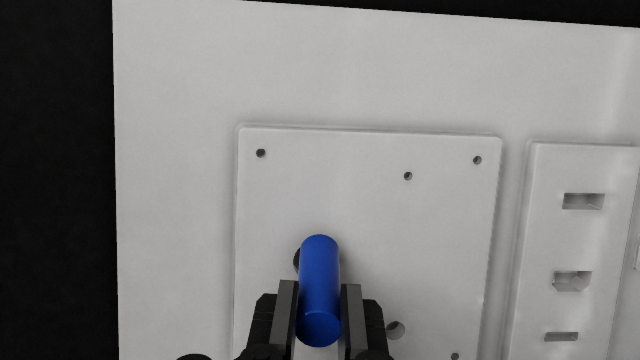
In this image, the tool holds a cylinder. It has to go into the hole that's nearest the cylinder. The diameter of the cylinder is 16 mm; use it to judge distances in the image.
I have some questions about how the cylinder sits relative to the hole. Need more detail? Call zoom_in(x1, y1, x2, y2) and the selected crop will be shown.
zoom_in(240, 190, 410, 360)
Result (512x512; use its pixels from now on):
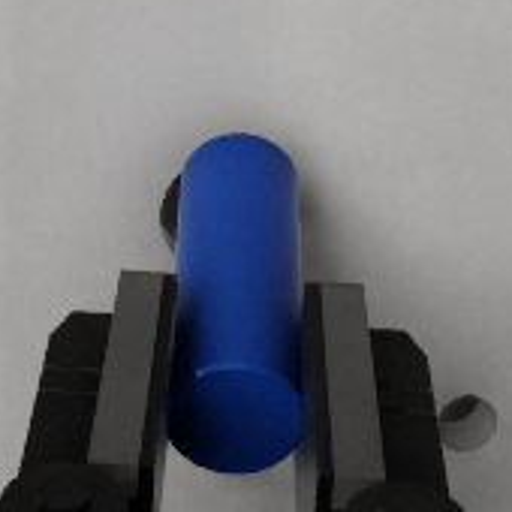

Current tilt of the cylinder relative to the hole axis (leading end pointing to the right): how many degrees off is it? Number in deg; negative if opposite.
12

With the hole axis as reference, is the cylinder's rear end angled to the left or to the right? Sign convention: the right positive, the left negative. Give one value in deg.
-12

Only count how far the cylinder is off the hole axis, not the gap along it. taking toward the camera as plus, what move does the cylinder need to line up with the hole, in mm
-5 mm

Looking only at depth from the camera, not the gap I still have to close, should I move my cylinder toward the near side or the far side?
Toward the far side.

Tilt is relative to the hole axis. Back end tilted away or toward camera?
away

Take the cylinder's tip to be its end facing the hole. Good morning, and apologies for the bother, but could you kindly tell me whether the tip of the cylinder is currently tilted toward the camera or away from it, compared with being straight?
Toward

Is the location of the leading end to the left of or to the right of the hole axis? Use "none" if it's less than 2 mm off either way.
Right

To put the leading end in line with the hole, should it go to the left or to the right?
Left

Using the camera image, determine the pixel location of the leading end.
(239, 181)

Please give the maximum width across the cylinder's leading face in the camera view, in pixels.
117 px

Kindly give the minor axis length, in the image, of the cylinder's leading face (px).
98 px

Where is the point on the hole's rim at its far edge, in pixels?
(244, 269)

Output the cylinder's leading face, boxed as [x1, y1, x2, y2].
[180, 131, 298, 230]

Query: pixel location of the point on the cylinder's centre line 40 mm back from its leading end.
(235, 370)

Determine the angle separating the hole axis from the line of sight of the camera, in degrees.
22 degrees

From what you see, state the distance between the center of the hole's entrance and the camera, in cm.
24.6 cm

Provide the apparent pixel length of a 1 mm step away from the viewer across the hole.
6.7

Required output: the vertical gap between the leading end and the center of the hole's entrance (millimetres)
2 mm

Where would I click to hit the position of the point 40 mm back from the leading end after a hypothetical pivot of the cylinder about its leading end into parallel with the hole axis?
(287, 297)

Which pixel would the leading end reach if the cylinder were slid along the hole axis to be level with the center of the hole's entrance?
(236, 175)

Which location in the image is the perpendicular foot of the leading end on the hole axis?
(225, 221)

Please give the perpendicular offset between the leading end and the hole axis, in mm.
6 mm
